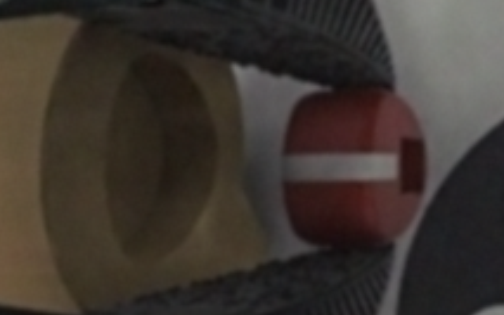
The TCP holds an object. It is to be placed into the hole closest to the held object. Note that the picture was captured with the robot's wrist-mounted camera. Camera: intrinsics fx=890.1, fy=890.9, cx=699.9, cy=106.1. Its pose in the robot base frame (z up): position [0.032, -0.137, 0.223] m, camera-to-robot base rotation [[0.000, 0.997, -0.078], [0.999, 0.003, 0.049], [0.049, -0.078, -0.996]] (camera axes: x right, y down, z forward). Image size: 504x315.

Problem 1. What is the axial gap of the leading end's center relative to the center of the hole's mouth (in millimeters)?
18.2 mm

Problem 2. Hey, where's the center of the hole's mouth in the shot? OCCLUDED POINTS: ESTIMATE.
(164, 157)

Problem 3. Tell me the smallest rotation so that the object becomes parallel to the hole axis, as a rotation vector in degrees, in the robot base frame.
[-6, 0, -1]

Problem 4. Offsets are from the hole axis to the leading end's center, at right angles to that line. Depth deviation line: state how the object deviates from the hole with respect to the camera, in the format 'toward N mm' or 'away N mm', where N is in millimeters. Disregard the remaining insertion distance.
away 24.9 mm

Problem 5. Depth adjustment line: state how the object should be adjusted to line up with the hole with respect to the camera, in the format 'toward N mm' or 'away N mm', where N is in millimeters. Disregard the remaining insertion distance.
toward 24.9 mm

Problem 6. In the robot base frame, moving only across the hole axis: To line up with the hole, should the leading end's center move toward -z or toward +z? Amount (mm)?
+z, 24.9 mm

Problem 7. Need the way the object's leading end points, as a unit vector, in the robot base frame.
[0.02, -0.99, -0.11]

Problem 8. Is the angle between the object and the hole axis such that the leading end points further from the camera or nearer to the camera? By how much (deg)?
Further, 6°

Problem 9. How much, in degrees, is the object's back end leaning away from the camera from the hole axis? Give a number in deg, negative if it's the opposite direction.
-6

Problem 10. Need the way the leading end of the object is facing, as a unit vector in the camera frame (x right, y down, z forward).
[-1.00, 0.02, 0.06]

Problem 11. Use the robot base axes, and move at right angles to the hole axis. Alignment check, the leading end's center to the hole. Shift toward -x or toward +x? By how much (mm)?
-x, 1.6 mm

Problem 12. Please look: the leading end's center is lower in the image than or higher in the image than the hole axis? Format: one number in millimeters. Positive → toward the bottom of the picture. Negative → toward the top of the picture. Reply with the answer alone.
2.0

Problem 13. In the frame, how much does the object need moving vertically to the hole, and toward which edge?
2.0 mm, toward the top edge

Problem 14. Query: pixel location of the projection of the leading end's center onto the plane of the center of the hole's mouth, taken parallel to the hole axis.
(228, 167)

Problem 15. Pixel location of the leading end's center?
(316, 167)

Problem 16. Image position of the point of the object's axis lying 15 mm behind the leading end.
(385, 166)

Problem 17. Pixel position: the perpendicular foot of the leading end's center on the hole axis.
(265, 157)

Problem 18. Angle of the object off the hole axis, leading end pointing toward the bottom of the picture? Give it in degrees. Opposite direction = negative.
1

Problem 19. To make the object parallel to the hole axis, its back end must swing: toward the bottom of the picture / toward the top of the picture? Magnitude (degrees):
Down, 1°
